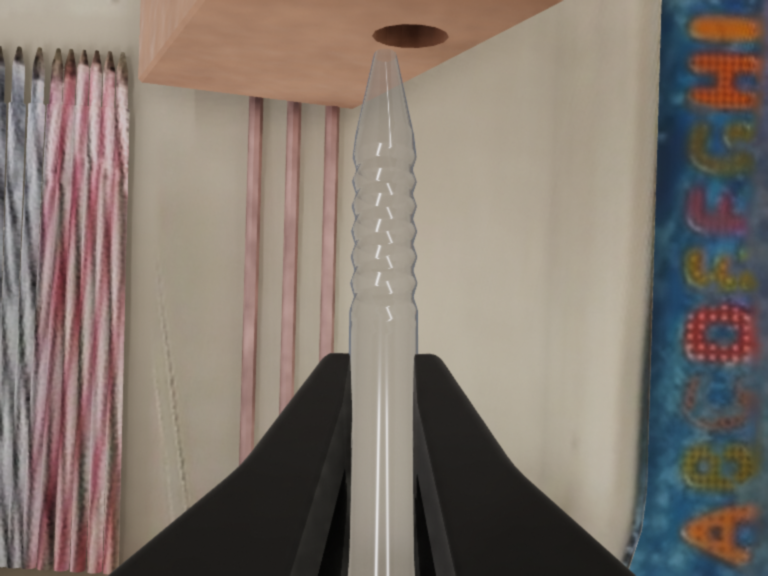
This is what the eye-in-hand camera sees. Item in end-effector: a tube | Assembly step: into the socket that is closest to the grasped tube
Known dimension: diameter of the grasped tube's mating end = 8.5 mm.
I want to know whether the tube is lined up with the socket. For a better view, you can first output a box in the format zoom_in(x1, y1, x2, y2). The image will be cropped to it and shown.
zoom_in(260, 0, 530, 270)
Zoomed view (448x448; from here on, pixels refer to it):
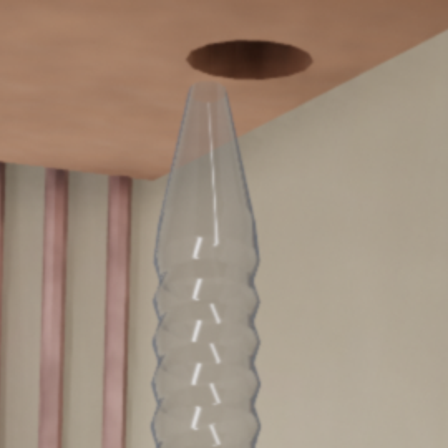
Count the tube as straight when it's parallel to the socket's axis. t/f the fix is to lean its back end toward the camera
false
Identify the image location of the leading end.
(207, 91)
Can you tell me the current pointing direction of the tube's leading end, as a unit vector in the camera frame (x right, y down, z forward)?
[0.00, -0.94, 0.34]
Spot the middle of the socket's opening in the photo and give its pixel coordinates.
(249, 60)
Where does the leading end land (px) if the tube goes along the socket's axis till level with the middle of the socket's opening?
(208, 65)
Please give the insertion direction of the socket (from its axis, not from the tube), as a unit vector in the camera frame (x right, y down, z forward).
[0.02, -1.00, 0.03]
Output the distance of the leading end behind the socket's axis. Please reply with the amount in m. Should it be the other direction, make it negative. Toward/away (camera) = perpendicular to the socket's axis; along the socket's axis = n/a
0.0016
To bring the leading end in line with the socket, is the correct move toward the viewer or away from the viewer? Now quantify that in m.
toward, 0.0016 m
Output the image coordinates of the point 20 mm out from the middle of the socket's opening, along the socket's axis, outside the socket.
(245, 274)
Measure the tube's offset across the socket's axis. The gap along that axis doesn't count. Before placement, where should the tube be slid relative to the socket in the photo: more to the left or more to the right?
It should be slid more to the right.
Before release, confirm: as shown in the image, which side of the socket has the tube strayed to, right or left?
Left
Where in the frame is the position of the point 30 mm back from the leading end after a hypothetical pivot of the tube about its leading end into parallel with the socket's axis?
(200, 409)
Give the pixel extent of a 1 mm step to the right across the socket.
10.7
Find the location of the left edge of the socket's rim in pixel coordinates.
(185, 59)
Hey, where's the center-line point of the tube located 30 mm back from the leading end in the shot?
(206, 383)
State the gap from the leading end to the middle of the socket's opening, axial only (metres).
0.0025 m
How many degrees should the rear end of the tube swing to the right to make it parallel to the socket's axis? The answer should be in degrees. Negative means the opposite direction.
-1
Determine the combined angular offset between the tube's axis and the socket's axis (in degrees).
18 degrees
